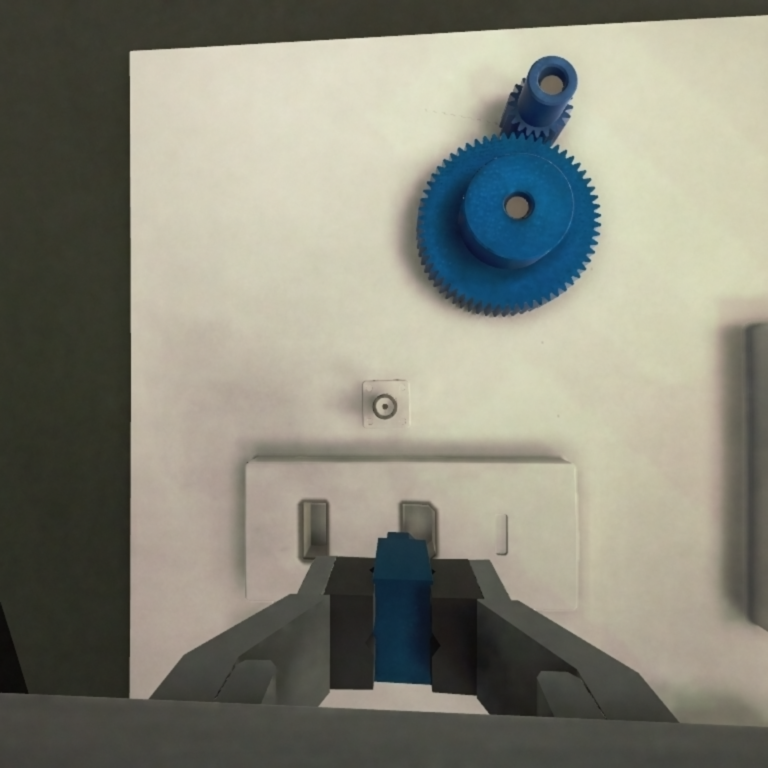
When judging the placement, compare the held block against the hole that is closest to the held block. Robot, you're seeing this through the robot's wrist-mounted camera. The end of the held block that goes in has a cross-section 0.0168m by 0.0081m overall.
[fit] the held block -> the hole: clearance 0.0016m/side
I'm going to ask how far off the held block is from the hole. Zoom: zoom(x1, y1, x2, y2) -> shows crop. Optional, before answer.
zoom(240, 400, 510, 670)
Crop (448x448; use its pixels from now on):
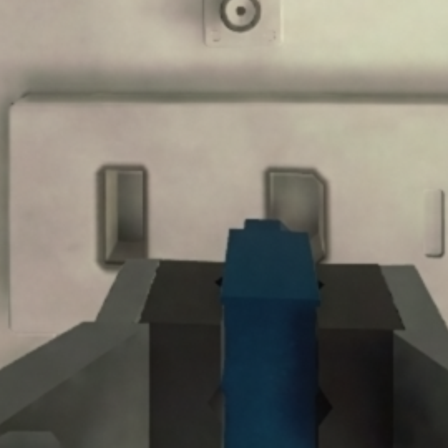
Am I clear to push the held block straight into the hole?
No. Move the held block 6 mm right and 4 mm farther from the camera. Then push it straight in.
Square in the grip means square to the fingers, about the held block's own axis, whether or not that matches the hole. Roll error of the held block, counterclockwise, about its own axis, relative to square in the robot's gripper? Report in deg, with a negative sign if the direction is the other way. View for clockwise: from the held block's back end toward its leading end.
0
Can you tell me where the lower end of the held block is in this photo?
(268, 269)
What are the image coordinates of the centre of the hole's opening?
(297, 220)
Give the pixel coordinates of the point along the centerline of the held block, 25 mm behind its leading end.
(270, 380)
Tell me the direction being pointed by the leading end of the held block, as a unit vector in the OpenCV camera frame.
[0.04, -0.02, 1.00]
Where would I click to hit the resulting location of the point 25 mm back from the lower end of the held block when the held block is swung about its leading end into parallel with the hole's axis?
(268, 375)
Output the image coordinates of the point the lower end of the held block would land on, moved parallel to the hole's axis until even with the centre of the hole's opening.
(268, 204)
